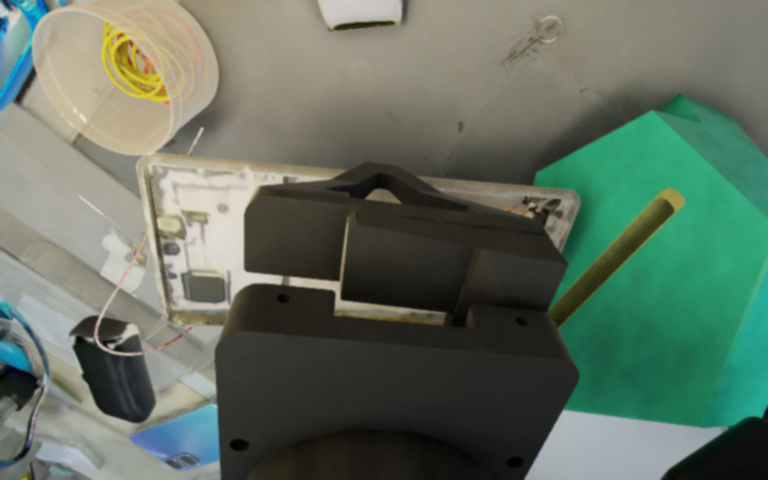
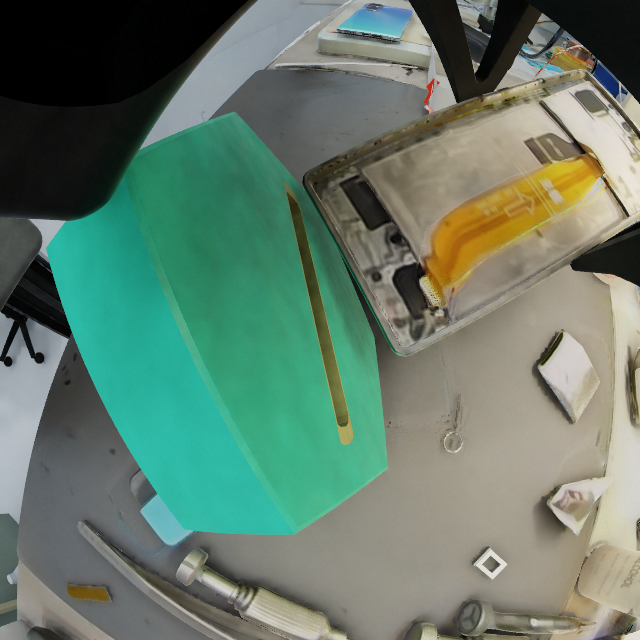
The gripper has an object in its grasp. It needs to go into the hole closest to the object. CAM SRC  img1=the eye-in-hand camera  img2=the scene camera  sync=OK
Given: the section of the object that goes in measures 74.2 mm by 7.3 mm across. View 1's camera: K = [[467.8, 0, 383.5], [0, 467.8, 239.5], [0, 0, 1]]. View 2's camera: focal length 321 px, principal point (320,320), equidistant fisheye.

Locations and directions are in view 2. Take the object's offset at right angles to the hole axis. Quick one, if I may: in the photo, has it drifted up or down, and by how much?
Up, 6 mm
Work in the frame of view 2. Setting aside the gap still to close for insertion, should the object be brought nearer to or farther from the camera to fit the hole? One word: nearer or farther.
nearer
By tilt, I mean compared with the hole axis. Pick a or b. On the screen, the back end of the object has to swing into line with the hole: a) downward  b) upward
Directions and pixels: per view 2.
a
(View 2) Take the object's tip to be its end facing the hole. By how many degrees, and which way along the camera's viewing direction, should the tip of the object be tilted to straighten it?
12° away from the camera
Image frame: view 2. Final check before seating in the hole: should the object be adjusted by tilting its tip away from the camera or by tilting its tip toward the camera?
It should be adjusted by tilting its tip 12° away from the camera.
